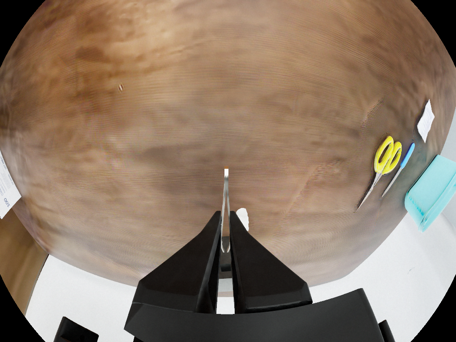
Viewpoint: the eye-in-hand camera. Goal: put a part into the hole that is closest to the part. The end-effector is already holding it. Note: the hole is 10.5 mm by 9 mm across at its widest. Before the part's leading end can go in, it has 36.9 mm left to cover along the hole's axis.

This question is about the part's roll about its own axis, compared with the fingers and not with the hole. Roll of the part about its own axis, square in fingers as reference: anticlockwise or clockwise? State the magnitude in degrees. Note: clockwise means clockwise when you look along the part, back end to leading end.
Can't tell exactly from this view: somewhere between 27° clockwise and 8° anticlockwise. A closer look or another angle would help.

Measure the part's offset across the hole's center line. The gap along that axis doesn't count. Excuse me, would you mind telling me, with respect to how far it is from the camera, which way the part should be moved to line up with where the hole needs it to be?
Farther from the camera

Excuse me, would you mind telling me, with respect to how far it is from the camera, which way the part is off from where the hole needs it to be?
Too near the camera

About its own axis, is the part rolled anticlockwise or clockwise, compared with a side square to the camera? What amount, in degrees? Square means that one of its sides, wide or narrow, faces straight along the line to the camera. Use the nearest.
Can't tell exactly from this view: somewhere between 6° clockwise and 29° anticlockwise. A closer look or another angle would help.
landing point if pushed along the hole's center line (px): x=227, y=268
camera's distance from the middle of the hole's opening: 18.1 cm
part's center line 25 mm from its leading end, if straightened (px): x=223, y=233

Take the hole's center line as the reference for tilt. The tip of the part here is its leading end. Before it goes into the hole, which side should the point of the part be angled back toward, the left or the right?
It should be angled back toward the right.

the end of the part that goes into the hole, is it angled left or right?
left
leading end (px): x=225, y=251
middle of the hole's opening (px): x=225, y=267

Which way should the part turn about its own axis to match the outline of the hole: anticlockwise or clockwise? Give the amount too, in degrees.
Can't tell exactly from this view: somewhere between 20° clockwise and 15° anticlockwise. I'd look again from closer, or from another side.
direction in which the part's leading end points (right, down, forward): [-0.01, 0.83, 0.56]

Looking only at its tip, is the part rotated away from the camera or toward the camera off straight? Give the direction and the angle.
Away from the camera, 2°

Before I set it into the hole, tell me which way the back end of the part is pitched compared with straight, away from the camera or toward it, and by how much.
Toward the camera by 2°
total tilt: 3°
